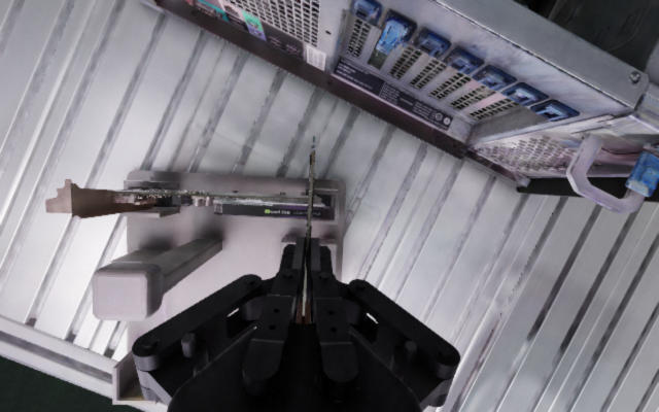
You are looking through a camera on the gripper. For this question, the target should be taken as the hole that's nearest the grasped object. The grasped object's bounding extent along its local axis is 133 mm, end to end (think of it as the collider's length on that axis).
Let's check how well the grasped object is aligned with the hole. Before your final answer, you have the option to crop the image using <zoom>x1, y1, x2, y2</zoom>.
<zoom>160, 150, 390, 380</zoom>
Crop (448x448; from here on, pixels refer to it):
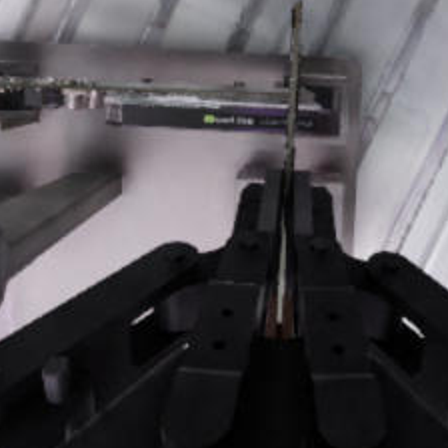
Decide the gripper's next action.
Swing the grasped object's tail end 18° further from the camera, pivoting on its leading end. Shift the grasped object 2.3 mm further from the camera. Then slide it straight in.
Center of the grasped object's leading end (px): (280, 288)
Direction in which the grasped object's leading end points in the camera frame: [-0.09, 0.77, 0.63]
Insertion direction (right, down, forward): [-0.07, 0.93, 0.36]
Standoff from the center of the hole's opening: 22.7 mm
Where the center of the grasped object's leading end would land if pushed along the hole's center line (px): (278, 333)
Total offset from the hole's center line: 2.3 mm
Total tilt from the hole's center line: 18°
